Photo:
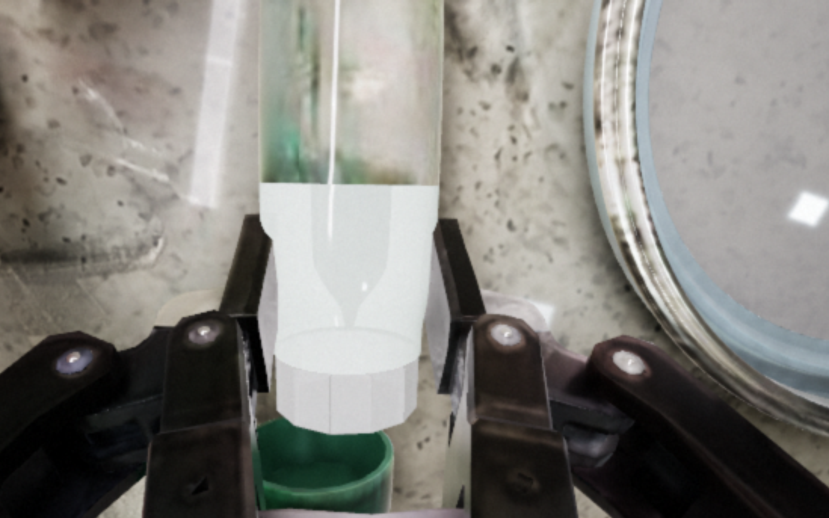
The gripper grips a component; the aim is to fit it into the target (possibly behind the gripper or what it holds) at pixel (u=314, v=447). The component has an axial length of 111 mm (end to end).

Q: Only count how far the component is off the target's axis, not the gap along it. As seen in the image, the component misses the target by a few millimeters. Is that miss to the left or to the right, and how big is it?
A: To the right, 8 mm
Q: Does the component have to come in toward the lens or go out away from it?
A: in
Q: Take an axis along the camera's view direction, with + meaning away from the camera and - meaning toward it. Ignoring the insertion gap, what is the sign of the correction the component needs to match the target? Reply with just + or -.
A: -
